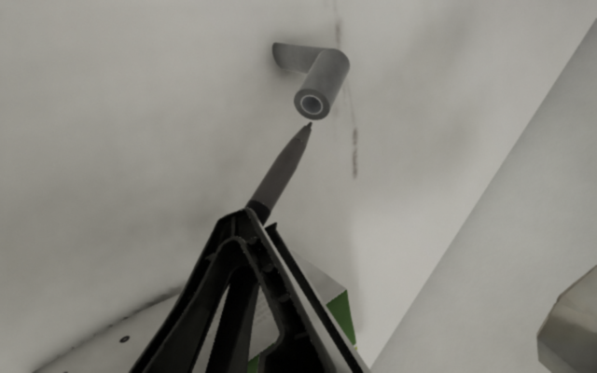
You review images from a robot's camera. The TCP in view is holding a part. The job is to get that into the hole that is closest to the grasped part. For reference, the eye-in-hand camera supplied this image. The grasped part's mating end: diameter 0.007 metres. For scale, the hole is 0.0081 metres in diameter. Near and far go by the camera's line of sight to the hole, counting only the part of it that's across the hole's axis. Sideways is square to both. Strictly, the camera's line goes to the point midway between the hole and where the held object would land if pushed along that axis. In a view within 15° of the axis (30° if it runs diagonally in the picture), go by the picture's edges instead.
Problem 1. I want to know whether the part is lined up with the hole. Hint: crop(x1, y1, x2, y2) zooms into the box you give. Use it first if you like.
crop(250, 80, 370, 200)
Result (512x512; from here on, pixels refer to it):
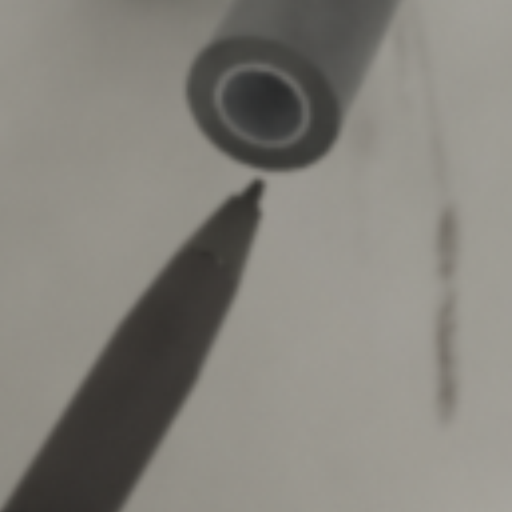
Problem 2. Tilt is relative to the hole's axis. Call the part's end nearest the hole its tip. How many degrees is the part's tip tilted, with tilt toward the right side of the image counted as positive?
4°
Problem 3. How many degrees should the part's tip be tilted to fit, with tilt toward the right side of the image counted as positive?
-4°
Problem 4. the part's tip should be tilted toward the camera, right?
no
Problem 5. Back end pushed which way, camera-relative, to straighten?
Toward the camera.
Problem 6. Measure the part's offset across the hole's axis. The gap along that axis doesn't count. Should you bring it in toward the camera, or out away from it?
In toward the camera
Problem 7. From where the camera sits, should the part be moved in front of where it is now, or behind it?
in front
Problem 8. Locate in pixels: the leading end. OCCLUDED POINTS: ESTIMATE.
(261, 179)
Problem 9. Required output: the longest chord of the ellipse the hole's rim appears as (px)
85 px
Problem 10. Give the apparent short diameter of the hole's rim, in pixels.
65 px
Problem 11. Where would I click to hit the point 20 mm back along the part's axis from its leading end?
(165, 339)
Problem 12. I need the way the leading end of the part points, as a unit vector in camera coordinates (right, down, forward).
[0.46, -0.80, 0.40]
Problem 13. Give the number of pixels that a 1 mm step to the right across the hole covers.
10.5
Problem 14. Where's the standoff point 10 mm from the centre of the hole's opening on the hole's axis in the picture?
(228, 170)
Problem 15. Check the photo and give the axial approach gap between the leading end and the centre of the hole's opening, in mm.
3 mm
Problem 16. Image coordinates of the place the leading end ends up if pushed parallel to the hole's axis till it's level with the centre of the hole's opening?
(270, 162)
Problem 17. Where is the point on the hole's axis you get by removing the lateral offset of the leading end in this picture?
(253, 123)
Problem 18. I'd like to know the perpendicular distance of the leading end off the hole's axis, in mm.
7 mm
